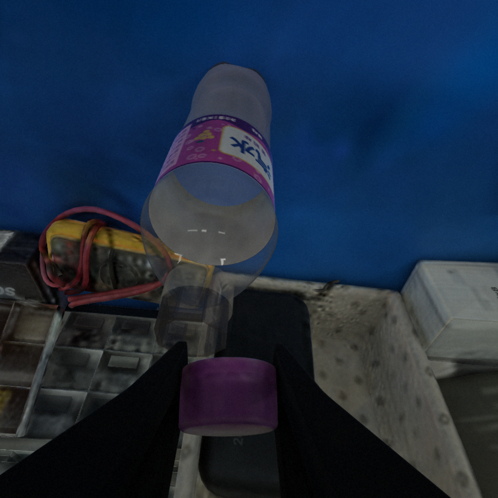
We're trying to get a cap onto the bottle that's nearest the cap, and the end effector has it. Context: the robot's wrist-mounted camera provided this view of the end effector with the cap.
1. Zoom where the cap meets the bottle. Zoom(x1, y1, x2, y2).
zoom(100, 248, 350, 498)
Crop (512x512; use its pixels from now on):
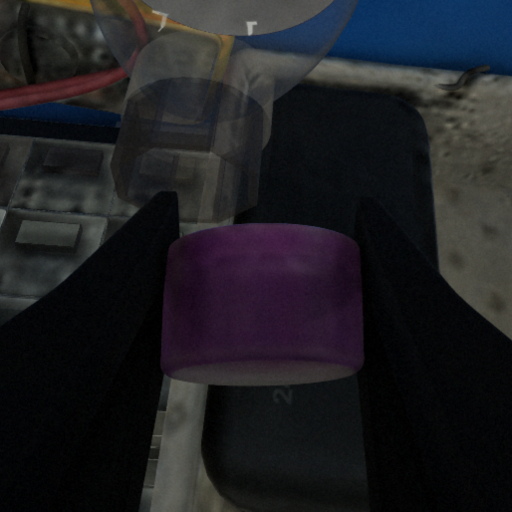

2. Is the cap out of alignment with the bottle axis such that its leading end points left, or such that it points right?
left

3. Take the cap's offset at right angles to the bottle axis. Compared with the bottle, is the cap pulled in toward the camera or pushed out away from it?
Pushed out

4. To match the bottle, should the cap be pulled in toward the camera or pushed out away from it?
Pulled in

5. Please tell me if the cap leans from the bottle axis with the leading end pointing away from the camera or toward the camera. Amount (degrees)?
11° toward

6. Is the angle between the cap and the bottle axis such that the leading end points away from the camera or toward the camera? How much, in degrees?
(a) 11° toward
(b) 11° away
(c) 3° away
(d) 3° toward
a
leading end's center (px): (264, 252)
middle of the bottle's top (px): (185, 185)
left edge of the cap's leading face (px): (166, 250)
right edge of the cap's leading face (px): (358, 253)
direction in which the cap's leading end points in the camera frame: [-0.02, -0.81, 0.58]
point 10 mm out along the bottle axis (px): (175, 244)
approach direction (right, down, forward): [0.03, -0.68, 0.73]
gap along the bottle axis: 0.83 cm
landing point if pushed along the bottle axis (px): (267, 204)
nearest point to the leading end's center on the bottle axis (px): (177, 233)
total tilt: 12°
